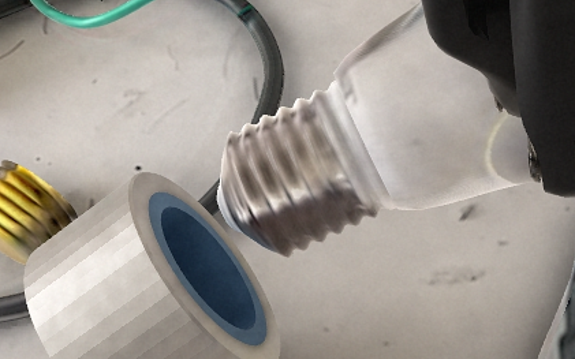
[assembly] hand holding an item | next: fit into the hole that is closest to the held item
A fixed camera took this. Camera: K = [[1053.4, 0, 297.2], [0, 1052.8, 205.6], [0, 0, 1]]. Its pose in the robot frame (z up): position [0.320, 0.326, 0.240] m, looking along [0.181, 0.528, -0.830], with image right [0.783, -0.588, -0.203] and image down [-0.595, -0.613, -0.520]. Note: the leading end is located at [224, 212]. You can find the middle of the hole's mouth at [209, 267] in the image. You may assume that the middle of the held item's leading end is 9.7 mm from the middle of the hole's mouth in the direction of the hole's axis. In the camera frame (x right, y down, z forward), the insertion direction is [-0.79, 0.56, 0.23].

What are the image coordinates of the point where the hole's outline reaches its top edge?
[166, 207]
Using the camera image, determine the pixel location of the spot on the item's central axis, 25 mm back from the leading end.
[337, 158]
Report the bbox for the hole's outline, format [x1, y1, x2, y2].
[161, 206, 255, 329]
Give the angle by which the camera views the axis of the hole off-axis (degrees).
71
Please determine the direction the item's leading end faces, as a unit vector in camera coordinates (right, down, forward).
[-0.90, 0.42, 0.11]
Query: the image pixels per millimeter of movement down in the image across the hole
4.9
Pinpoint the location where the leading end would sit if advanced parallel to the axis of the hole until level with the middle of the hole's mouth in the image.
[186, 239]
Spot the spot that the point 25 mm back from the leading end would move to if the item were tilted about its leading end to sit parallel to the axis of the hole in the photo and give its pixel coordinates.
[324, 139]
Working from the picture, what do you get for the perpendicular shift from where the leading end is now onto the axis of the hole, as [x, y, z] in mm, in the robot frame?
[0.3, -5.5, -5.0]
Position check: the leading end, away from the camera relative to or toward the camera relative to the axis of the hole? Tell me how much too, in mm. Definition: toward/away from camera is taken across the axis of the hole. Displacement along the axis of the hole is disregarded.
1.2 mm toward
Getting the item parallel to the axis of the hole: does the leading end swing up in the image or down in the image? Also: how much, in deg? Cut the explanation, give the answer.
10° down
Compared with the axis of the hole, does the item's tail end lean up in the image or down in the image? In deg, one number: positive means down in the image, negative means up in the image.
10
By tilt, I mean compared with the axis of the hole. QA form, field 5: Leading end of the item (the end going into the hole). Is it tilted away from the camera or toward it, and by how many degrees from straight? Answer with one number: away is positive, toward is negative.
-6°
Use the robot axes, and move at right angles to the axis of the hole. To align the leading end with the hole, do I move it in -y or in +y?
-y
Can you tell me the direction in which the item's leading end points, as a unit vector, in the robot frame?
[-0.94, 0.33, -0.13]
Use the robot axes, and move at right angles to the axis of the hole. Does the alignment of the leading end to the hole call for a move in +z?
no
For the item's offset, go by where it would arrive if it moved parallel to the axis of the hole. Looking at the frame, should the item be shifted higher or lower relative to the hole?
Lower
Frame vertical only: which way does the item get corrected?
Toward the bottom
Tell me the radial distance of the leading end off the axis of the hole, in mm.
7.4
